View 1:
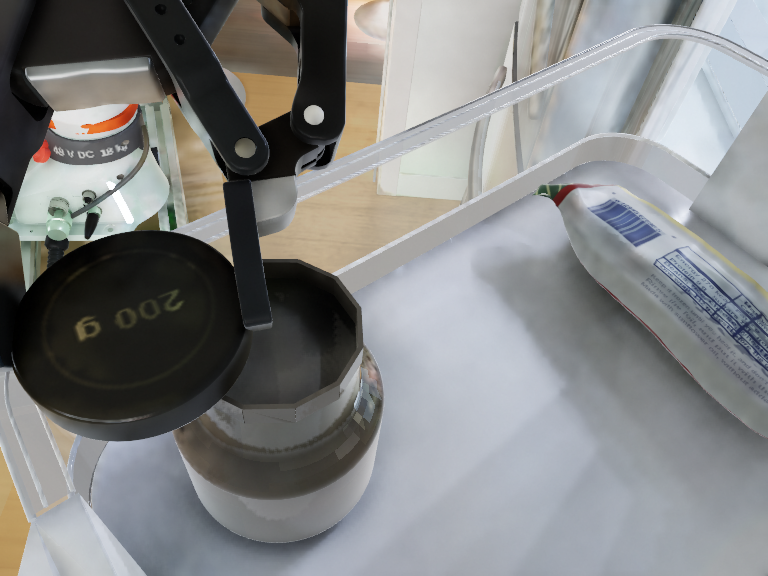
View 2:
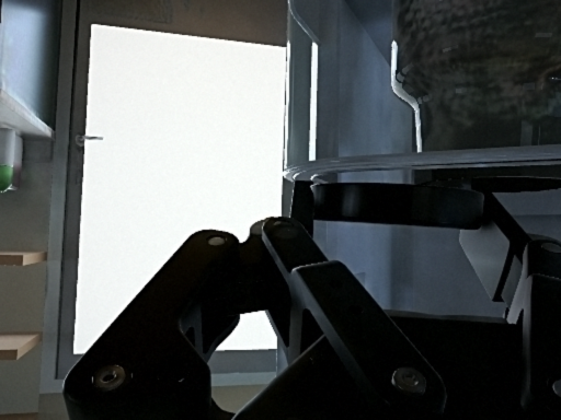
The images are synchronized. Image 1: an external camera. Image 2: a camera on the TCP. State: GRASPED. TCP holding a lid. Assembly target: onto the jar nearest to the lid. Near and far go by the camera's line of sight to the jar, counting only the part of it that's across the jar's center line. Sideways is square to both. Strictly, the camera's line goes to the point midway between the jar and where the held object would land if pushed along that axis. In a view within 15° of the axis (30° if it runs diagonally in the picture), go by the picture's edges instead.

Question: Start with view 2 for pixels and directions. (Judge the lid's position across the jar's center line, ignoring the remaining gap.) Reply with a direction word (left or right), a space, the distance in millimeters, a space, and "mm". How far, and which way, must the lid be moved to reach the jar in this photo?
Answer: right 33 mm
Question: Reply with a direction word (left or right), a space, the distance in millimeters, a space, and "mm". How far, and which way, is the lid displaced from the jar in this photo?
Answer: left 33 mm
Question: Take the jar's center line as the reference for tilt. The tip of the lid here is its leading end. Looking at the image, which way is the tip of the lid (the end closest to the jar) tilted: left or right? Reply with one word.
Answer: right
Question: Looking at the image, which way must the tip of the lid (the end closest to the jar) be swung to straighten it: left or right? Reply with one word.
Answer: left
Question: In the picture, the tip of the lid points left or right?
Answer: right
